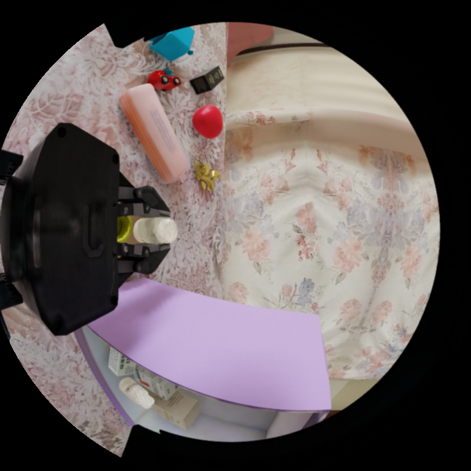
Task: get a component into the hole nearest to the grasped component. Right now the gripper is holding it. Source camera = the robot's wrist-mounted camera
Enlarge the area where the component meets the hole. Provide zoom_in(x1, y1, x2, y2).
zoom_in(90, 180, 190, 280)
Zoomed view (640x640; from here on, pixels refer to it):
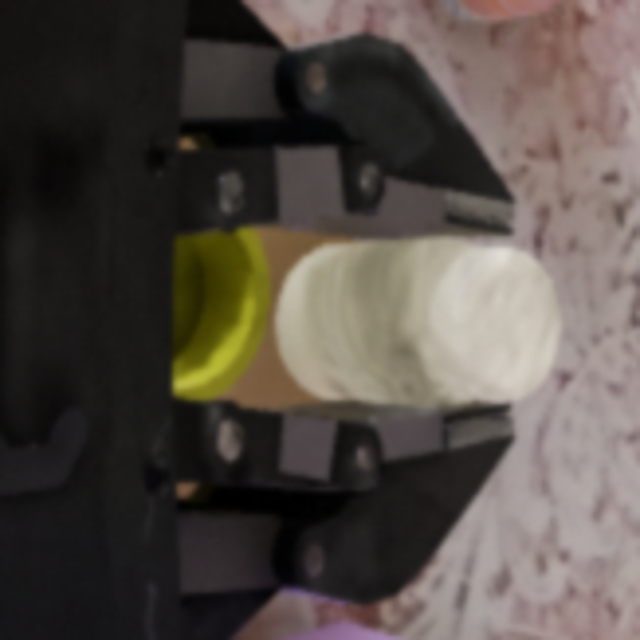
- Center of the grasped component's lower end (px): [334, 322]
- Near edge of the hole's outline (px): [104, 286]
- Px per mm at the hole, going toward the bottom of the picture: 6.3
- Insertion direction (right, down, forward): [-0.92, -0.09, 0.39]
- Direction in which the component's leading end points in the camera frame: [-0.92, -0.03, 0.40]
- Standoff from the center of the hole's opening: 13.2 mm
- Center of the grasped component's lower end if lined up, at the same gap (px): [221, 301]
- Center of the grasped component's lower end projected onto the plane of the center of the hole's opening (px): [291, 316]
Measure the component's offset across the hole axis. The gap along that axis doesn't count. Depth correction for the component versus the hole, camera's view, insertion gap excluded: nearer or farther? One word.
nearer
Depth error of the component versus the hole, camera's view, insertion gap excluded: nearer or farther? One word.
farther
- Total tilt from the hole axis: 4°
